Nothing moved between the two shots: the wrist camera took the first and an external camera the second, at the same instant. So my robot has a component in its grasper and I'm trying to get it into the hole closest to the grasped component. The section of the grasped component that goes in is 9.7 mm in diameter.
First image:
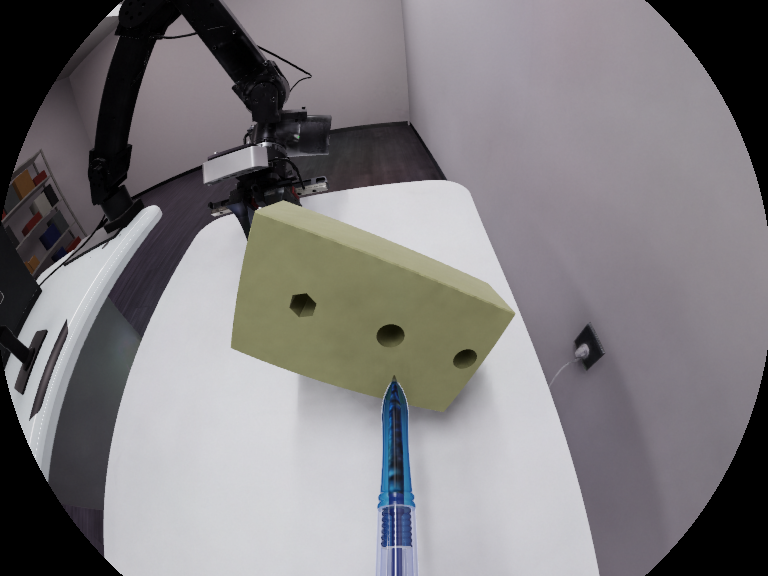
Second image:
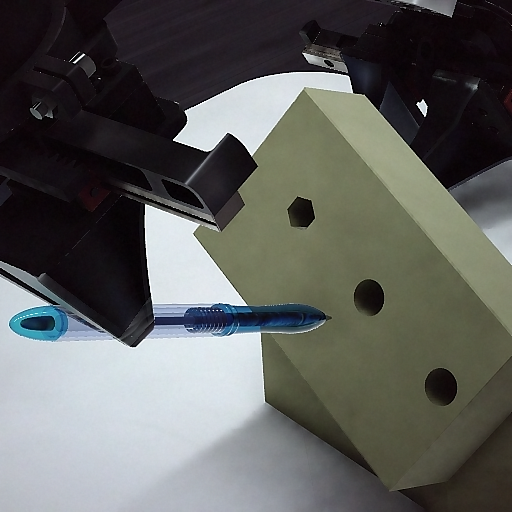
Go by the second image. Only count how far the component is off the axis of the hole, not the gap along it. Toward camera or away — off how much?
2.4 mm away from the camera.
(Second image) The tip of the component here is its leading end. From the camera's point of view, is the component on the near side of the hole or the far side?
The far side.
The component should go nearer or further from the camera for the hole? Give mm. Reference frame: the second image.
Nearer, 2.4 mm.
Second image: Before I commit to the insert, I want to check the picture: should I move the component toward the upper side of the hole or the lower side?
Move it toward the upper side in the picture.
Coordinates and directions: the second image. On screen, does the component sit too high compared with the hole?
No
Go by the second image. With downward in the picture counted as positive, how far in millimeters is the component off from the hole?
+6.4 mm
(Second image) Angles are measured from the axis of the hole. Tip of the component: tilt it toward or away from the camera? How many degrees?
Away, 3°
